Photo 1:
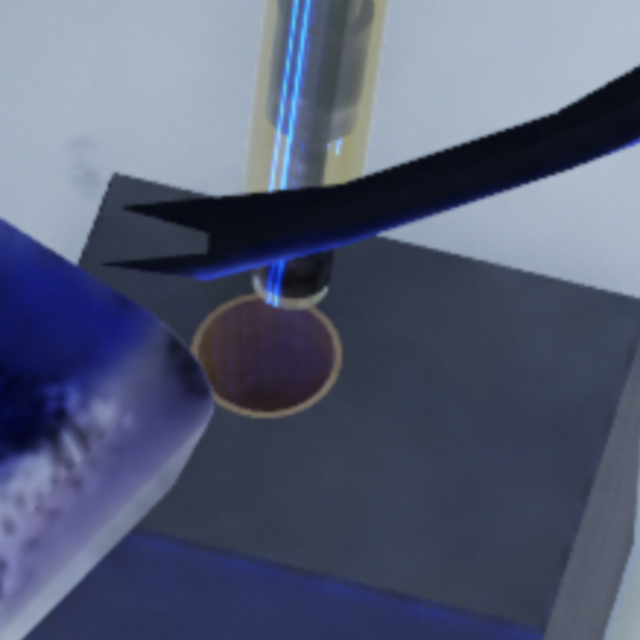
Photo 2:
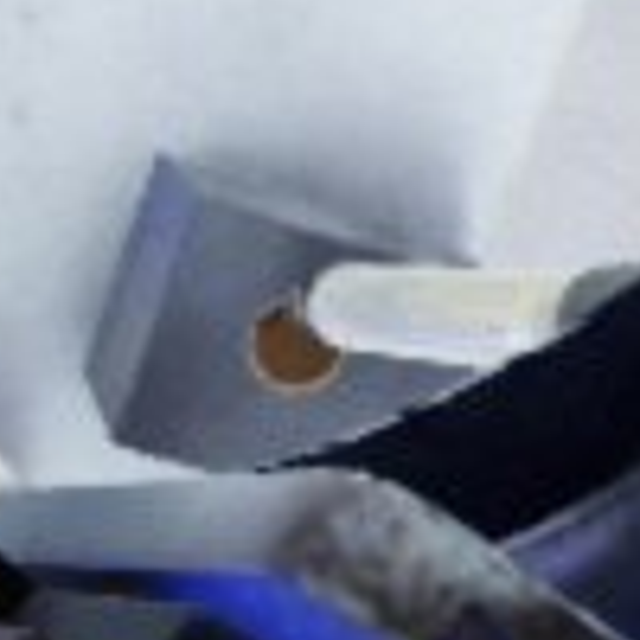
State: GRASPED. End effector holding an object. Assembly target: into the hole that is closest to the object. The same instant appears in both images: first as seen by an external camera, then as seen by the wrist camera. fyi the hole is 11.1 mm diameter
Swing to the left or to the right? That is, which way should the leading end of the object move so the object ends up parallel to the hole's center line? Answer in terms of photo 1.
right
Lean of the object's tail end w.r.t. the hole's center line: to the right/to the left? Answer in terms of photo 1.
right
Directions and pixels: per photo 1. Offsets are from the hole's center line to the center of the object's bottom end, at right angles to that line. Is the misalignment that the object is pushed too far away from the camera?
Yes
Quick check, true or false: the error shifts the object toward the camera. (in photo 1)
False
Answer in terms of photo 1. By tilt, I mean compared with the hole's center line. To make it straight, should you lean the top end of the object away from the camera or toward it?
toward
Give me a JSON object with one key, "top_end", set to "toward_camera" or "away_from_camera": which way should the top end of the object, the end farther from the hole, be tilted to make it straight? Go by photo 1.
{"top_end": "toward_camera"}
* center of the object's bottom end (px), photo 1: (290, 283)
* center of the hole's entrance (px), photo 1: (266, 354)
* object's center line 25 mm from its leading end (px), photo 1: (319, 56)
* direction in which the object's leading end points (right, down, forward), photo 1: [-0.09, 0.67, 0.73]
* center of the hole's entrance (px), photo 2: (296, 344)
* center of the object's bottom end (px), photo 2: (317, 303)
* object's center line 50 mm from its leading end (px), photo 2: (480, 317)
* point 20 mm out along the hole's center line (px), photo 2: (332, 384)
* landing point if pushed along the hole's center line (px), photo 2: (313, 300)
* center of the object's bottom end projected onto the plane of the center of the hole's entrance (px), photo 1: (290, 297)
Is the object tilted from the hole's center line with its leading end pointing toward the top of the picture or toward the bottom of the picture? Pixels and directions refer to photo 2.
down
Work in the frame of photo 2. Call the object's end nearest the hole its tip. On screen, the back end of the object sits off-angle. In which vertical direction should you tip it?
Down
